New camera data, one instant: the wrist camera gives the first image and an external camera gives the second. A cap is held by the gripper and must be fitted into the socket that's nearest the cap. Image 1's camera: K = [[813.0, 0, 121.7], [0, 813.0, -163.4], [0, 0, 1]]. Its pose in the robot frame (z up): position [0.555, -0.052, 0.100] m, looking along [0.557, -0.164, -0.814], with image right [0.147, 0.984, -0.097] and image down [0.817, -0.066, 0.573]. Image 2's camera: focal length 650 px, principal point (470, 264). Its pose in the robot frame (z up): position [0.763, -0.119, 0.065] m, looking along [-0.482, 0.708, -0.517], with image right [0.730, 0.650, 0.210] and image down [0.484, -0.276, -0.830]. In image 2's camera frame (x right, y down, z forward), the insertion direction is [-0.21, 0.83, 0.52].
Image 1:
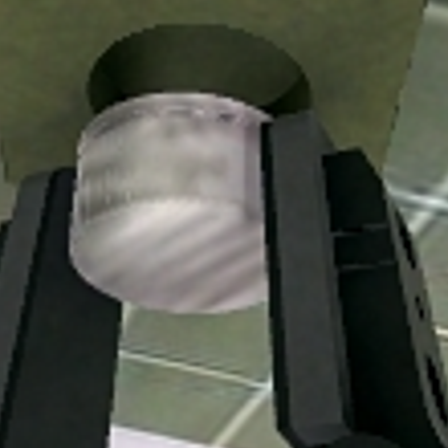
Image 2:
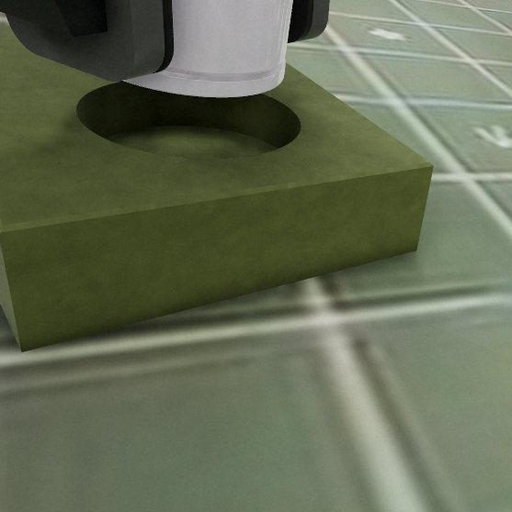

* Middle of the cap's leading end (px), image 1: (185, 154)
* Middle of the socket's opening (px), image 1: (197, 100)
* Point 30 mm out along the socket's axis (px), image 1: (192, 296)
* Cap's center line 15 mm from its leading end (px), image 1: (185, 258)
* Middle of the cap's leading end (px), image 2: (184, 57)
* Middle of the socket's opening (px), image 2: (195, 113)
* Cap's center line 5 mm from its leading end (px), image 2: (185, 26)
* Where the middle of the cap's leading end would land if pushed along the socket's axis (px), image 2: (185, 114)
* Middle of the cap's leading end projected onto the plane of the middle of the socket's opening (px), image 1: (187, 98)
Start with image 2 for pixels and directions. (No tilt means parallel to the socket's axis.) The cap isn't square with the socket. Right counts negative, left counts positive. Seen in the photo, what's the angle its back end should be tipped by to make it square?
3°
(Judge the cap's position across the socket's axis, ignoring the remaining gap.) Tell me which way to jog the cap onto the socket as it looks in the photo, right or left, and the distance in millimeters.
Right, 1.6 millimeters
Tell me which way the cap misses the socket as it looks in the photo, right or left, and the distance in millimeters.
Left, 1.6 millimeters
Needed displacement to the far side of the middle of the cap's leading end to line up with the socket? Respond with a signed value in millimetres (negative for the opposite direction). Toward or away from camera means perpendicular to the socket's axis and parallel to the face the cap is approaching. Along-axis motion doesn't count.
+0.5
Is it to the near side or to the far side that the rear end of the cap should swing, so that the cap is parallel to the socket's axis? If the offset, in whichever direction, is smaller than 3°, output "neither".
neither
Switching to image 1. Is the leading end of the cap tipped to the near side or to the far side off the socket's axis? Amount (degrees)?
Near side, 3°
